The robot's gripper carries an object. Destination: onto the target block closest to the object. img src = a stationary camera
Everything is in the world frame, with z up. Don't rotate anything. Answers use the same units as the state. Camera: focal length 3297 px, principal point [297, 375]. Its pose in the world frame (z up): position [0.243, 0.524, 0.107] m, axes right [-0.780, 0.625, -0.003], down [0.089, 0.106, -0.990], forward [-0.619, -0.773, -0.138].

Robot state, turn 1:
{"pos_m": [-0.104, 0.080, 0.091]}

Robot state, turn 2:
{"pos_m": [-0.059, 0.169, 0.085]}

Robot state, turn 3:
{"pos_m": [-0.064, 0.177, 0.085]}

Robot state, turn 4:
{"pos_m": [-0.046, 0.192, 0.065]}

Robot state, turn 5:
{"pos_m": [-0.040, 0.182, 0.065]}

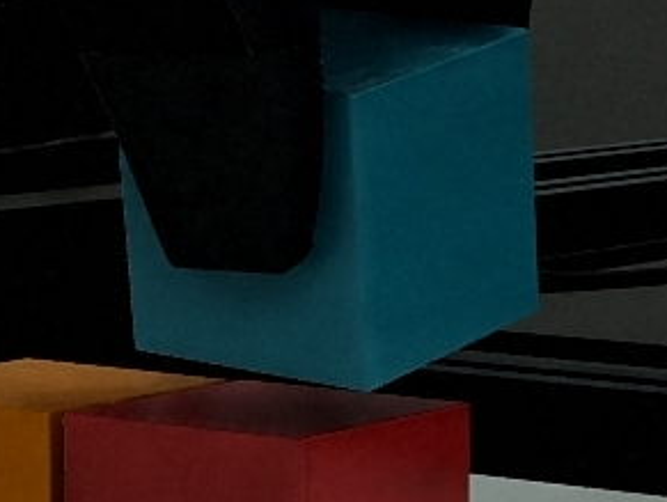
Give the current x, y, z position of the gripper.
[-0.040, 0.182, 0.065]
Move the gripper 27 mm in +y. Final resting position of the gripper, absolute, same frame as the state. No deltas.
[-0.040, 0.209, 0.065]
